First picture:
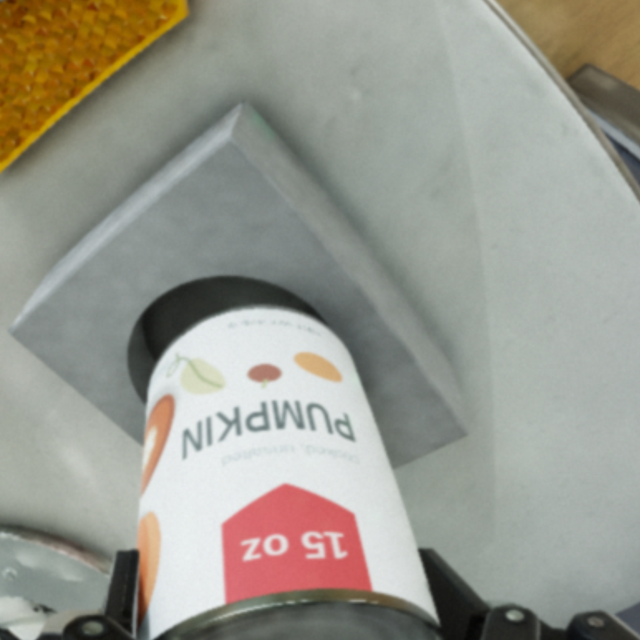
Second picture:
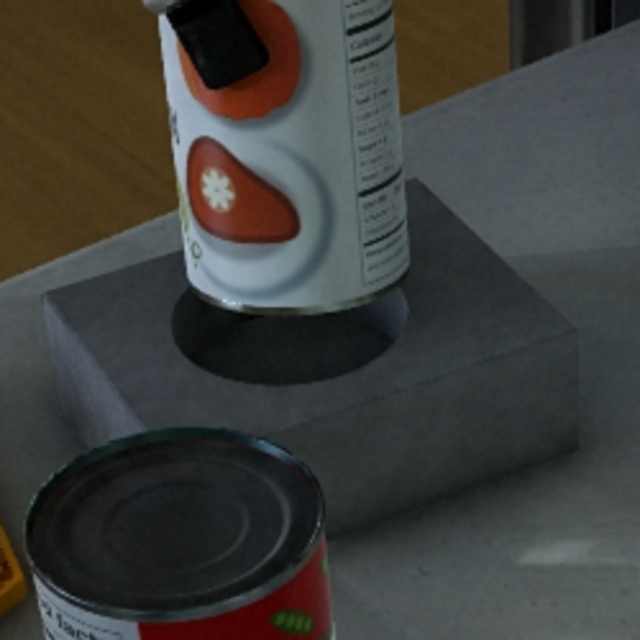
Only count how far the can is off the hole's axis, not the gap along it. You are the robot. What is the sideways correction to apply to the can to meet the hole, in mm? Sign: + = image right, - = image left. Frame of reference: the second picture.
-4.6 mm
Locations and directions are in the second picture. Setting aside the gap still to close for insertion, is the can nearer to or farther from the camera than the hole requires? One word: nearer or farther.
farther
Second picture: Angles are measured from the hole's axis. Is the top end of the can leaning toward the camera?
No
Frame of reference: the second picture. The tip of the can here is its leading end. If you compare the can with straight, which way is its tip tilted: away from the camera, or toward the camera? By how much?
Toward the camera, 11 degrees
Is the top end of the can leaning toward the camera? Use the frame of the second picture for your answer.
No
